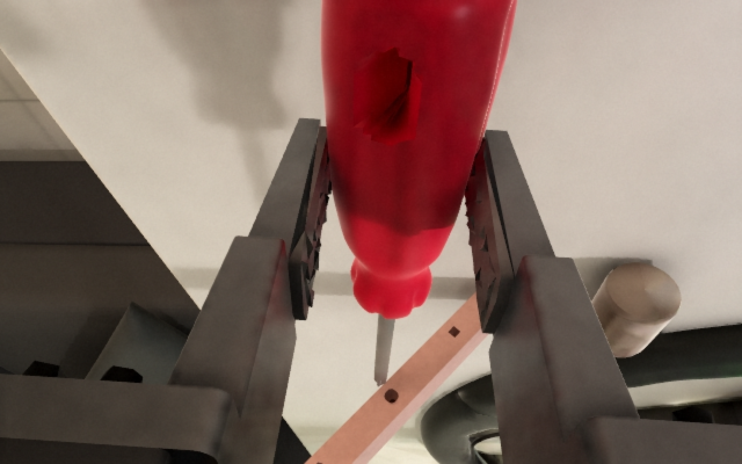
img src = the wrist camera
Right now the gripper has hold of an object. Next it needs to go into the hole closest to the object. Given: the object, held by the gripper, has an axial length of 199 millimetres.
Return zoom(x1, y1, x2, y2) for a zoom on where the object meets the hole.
zoom(340, 320, 460, 440)
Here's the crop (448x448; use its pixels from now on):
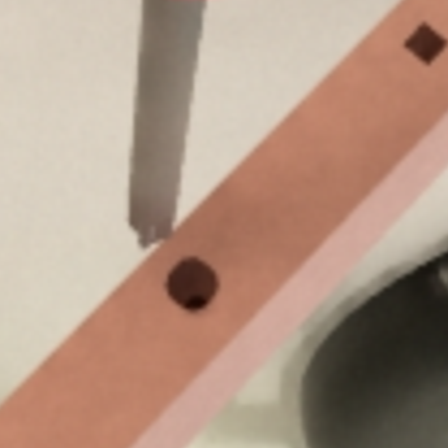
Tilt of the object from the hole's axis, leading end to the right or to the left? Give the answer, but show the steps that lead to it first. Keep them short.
Leading end at (148, 240)
50 mm back along its center line: (165, 84)
If it were straight, that would be at (113, 70)
The difference has a component of 48.9 px to the right
At about 9.98 px/mm, that's 48.9 / 9.98 = 4.9 mm
Its back end leans asin(4.9 / 50) = 6° that way, so its leading end points to the left
Answer: Left
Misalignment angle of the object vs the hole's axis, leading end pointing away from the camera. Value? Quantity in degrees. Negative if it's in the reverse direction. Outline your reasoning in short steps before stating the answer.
If it were straight, the object would be seen about 19° from end-on
It's seen about 17° from end-on
Its back end leans 19 - 17 = 2° nearer to the camera, so its leading end points further from the camera
Answer: 2
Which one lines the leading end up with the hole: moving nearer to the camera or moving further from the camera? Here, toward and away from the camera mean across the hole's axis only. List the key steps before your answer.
Leading end at (148, 240), hole at (192, 284)
Gap along the axis ≈ 6.3 mm
Pushed straight in, it lands at (152, 257)
Its miss has a component of 33.8 px further from the camera
Scale that way ≈ 8.09 px/mm
Offset = 33.8 / 8.09 = 4.2 mm
Answer: Nearer
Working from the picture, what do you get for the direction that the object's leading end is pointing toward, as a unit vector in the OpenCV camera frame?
[-0.02, 0.56, 0.83]
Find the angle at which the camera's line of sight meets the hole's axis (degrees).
18
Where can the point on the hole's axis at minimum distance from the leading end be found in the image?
(189, 267)
